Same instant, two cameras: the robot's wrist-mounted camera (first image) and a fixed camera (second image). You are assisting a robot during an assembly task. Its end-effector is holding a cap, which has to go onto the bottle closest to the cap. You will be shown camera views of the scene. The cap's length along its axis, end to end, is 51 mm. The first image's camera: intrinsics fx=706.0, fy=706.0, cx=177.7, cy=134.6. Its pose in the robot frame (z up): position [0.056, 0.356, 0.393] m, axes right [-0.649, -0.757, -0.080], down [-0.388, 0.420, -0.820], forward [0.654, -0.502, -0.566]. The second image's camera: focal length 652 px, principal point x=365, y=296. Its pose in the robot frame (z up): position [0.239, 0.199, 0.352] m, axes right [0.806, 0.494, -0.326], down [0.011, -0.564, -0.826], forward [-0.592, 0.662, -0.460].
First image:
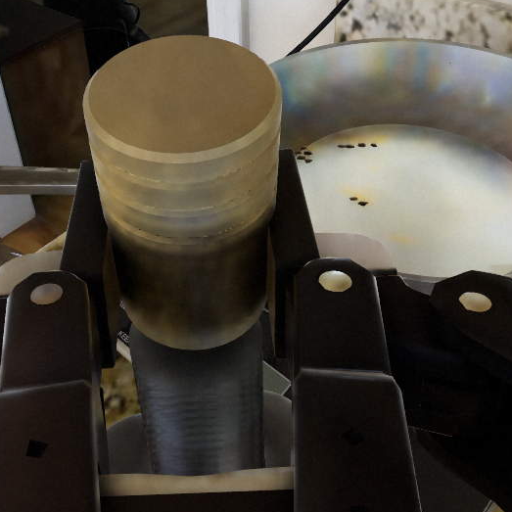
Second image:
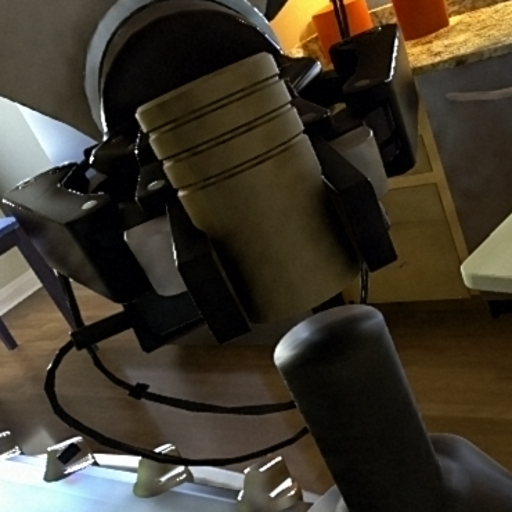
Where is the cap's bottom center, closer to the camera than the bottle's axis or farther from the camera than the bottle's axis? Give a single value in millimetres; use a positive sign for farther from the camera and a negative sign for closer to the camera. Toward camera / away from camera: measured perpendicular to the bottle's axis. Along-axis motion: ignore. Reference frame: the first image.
+0.4
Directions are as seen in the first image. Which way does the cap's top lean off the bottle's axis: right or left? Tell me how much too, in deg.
right, 1°
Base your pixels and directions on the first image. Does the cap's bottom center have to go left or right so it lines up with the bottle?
left
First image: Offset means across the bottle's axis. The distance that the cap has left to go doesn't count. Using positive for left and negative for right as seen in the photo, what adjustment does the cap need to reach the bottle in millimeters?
+0.8 mm
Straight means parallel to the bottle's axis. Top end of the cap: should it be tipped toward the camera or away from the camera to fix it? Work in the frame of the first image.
away
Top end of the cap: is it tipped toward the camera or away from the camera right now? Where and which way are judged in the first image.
toward
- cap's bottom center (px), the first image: x=194, y=284
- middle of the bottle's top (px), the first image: x=195, y=334
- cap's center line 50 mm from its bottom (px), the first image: x=181, y=93
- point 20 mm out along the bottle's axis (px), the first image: x=188, y=267
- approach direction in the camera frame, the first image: [0.08, 0.82, 0.57]
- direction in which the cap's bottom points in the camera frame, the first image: [0.05, 0.74, 0.67]
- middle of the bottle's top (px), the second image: x=328, y=337
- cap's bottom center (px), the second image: x=303, y=290
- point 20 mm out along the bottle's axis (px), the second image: x=298, y=269
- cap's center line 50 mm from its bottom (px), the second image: x=204, y=85
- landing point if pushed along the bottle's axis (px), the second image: x=325, y=339
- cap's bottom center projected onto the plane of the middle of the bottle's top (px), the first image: x=198, y=332
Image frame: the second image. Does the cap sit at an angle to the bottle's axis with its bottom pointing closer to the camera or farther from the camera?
closer
